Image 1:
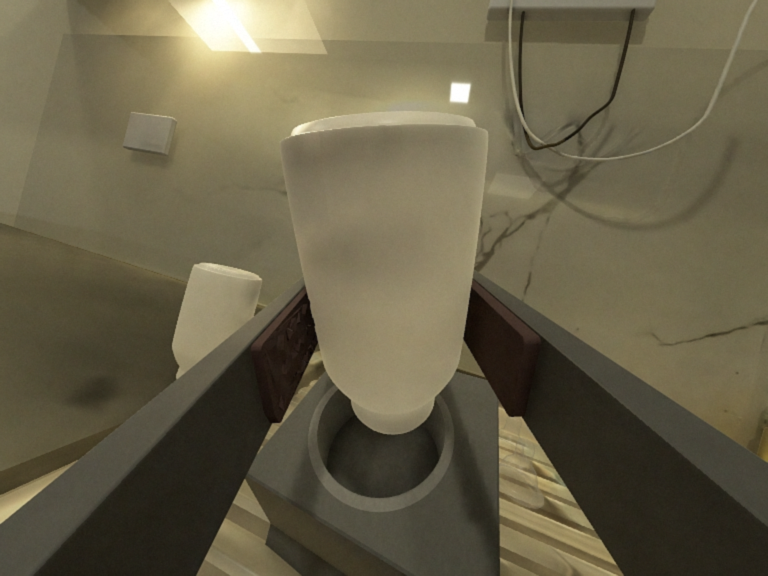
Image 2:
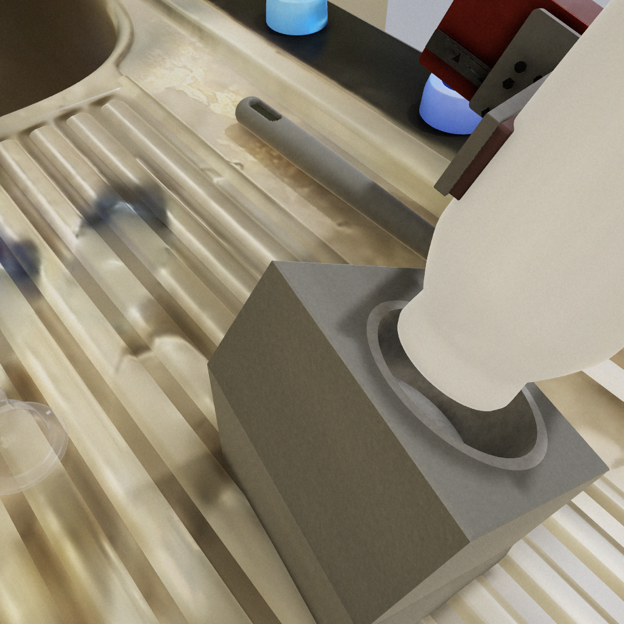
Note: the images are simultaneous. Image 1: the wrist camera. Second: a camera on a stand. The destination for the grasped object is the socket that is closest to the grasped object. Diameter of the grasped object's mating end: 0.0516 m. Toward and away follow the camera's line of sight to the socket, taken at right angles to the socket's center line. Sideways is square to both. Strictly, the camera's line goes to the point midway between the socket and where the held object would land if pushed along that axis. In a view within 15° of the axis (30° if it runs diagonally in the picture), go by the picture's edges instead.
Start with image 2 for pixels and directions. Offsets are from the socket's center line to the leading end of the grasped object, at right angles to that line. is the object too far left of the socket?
yes

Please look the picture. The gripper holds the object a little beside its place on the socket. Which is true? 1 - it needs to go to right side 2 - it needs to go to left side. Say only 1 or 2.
1

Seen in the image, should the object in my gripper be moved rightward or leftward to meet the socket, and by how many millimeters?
Rightward, 5 mm

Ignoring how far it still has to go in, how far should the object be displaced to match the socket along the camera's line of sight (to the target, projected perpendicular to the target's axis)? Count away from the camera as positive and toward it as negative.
+8 mm
